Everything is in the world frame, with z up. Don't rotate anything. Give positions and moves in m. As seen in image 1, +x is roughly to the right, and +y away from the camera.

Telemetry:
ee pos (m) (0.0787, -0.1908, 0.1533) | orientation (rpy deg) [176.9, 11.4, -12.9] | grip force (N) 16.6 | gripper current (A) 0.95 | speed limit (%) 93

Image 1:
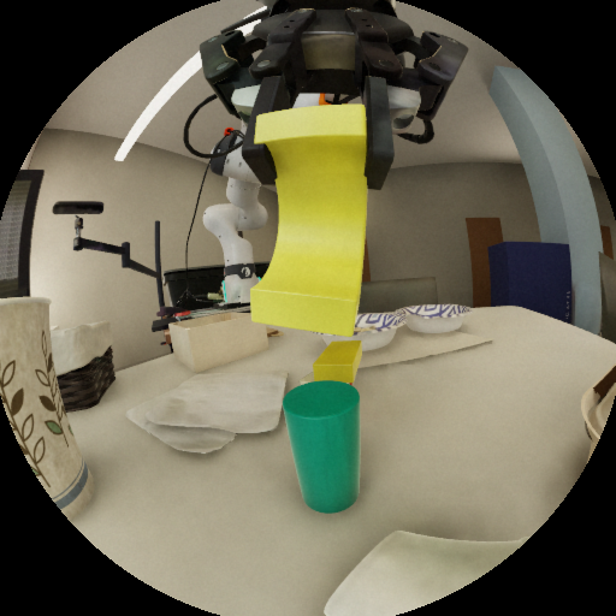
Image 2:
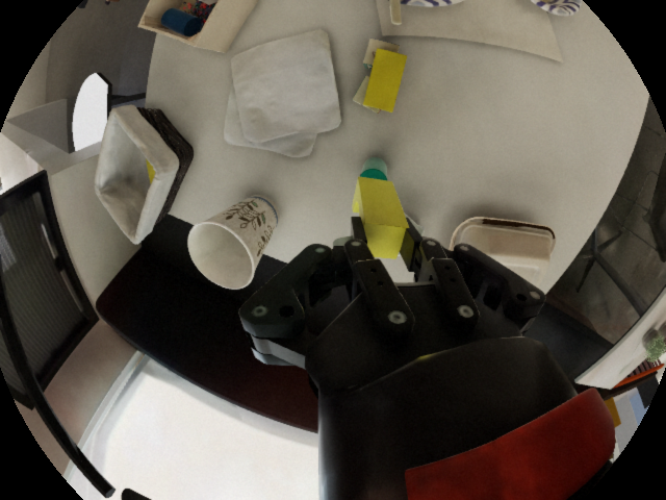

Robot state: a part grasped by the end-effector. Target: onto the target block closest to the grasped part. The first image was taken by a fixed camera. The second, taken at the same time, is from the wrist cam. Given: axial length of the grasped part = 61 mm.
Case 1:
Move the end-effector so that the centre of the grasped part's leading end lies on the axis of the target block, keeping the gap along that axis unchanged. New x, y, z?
(0.0787, -0.1906, 0.1533)
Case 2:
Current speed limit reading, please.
93%
